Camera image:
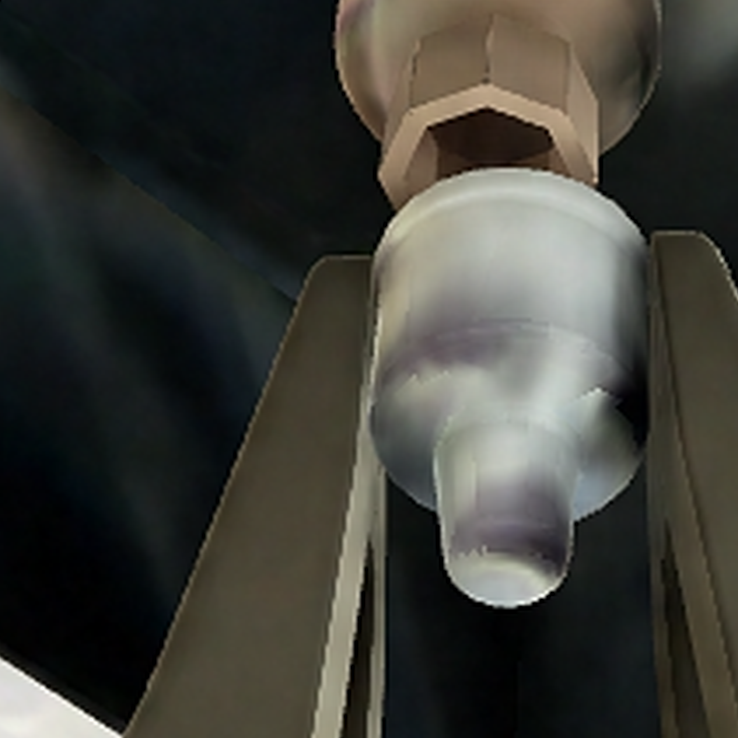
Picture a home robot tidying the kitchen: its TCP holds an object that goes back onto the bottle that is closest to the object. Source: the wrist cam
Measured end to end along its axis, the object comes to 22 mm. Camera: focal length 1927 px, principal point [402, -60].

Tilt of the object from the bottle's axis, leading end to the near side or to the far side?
near side
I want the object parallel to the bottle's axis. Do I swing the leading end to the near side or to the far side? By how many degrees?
6° to the far side
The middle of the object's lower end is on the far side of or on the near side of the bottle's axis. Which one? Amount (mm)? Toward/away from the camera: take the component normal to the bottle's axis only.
6 mm to the far side
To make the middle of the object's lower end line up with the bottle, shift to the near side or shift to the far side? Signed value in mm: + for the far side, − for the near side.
-6
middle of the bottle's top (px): [486, 178]
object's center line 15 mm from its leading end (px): [510, 470]
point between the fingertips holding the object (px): [509, 298]
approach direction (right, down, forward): [0.09, -0.46, 0.88]
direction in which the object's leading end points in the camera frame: [0.07, -0.55, 0.83]
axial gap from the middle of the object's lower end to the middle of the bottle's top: 1 mm
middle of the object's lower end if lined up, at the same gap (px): [485, 189]
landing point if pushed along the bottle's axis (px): [516, 262]
